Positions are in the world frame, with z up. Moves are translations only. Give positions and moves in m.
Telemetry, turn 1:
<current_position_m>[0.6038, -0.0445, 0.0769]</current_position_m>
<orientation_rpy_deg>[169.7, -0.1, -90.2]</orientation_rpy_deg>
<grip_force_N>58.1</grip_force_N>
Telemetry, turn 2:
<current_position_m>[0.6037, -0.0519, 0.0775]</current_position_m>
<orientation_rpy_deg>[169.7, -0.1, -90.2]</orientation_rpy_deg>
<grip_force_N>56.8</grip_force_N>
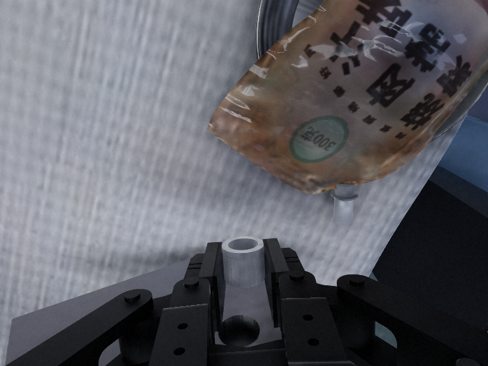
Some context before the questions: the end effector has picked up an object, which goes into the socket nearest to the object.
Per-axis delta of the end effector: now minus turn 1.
[-0.0001, -0.0074, 0.0006]
